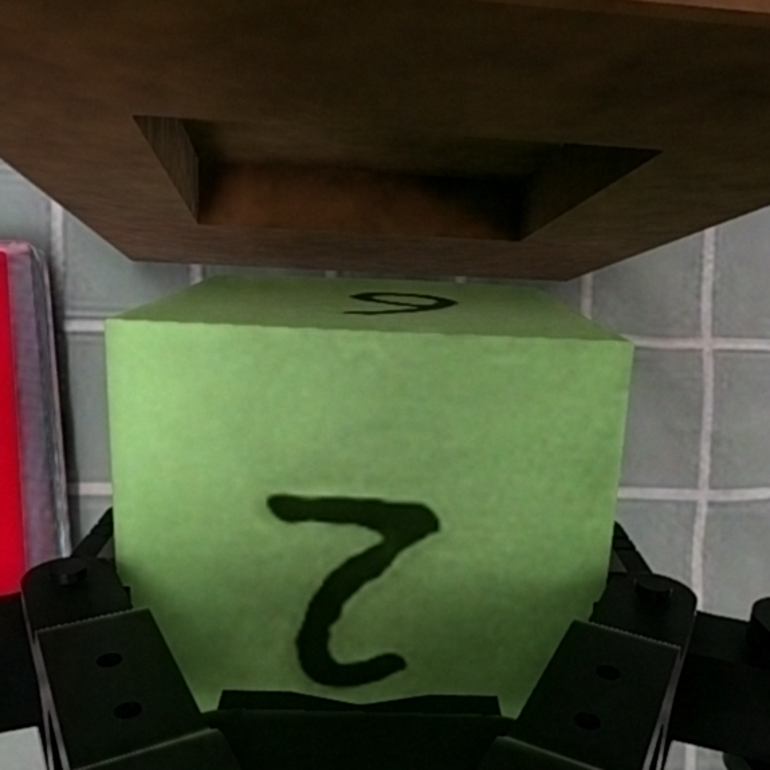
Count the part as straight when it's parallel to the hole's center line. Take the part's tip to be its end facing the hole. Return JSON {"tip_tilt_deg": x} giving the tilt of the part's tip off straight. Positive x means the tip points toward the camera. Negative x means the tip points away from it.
{"tip_tilt_deg": 13}

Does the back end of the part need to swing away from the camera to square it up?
No

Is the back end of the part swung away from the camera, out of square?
Yes

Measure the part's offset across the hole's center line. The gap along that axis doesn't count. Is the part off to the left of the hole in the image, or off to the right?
It's off to the left.

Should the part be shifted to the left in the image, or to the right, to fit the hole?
It should be shifted to the right.

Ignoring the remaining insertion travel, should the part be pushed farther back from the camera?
Yes.
